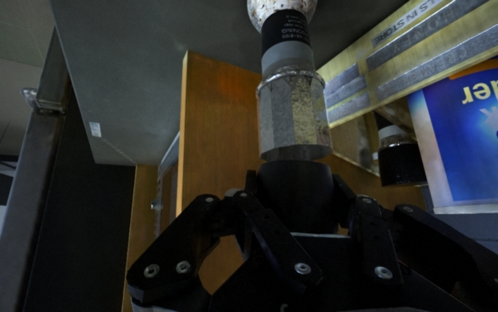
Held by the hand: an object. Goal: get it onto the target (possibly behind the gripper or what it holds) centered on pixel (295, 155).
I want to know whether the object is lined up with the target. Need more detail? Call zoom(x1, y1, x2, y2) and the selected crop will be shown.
zoom(230, 120, 360, 250)
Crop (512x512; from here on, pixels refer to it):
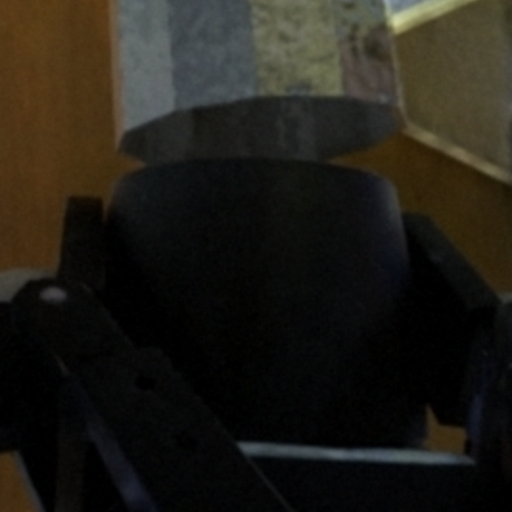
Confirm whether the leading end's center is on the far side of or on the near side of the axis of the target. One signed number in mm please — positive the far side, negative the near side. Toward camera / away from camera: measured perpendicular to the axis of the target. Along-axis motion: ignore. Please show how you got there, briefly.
Leading end at (248, 188), target at (257, 141)
Gap along the axis ≈ 6.2 mm
Pushed straight on, it lands at (245, 155)
Its miss has a component of 13.5 px to the far side
Scale that way ≈ 1.38 px/mm
Offset = 13.5 / 1.38 = 9.8 mm
Answer: 9.8
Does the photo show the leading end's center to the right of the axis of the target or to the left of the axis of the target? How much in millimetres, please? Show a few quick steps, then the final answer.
Leading end at (248, 188), target at (257, 141)
Gap along the axis ≈ 6.2 mm
Pushed straight on, it lands at (245, 155)
Its miss has a component of 13.6 px left
Scale that way ≈ 5.61 px/mm
Offset = 13.6 / 5.61 = 2.4 mm
Answer: left, 2.4 mm
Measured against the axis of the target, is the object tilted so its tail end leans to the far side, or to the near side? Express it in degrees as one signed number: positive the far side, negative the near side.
0
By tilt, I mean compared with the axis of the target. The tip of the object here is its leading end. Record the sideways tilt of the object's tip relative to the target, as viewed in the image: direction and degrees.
Right, 5°
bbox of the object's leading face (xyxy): [112, 155, 395, 212]
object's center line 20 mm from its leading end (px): (249, 297)
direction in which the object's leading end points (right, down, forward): [0.05, -0.97, 0.25]
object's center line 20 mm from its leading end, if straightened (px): (259, 297)
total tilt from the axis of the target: 5°
